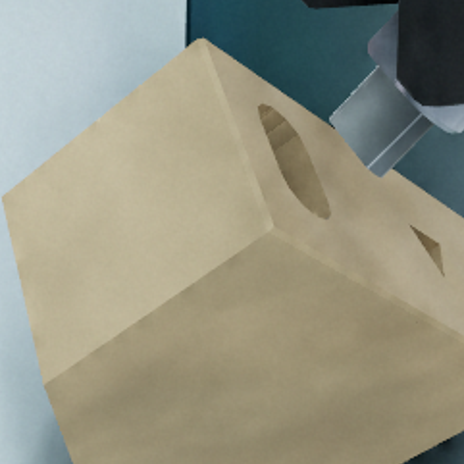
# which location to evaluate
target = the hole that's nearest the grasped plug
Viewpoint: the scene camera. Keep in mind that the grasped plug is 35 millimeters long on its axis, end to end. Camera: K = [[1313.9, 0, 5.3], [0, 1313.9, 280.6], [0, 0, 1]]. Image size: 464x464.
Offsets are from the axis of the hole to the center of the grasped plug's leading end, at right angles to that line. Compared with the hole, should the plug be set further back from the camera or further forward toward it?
Further back

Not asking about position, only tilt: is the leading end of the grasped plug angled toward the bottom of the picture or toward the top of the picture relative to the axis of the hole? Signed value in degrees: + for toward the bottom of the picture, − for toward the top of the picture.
+12

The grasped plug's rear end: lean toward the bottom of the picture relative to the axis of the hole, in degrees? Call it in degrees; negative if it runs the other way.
-12

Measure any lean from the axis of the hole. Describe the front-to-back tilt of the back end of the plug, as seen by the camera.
Leaning away from the camera

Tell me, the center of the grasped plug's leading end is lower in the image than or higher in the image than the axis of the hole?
Lower
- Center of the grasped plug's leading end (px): (355, 147)
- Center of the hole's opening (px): (294, 160)
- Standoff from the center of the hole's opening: 6 mm
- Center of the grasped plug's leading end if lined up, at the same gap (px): (346, 123)
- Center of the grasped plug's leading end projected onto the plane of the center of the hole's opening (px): (301, 184)
